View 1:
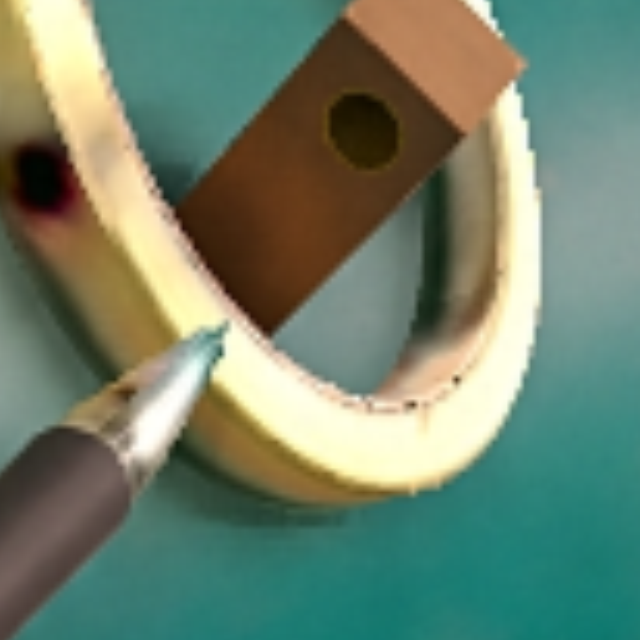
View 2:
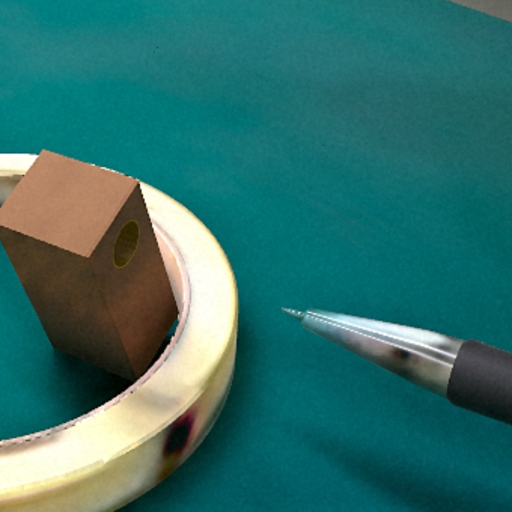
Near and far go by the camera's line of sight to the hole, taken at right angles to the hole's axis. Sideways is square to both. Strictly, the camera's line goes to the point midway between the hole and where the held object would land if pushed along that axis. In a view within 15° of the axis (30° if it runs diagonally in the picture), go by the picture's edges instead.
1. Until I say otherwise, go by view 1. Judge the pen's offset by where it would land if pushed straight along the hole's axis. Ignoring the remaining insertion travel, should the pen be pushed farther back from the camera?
No.
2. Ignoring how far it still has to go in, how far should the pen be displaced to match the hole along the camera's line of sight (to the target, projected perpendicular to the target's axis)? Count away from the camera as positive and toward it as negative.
-8.2 mm
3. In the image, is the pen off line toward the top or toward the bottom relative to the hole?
Toward the bottom
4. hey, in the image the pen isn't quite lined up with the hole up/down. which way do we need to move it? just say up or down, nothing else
up
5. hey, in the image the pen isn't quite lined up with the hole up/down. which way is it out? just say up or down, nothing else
down
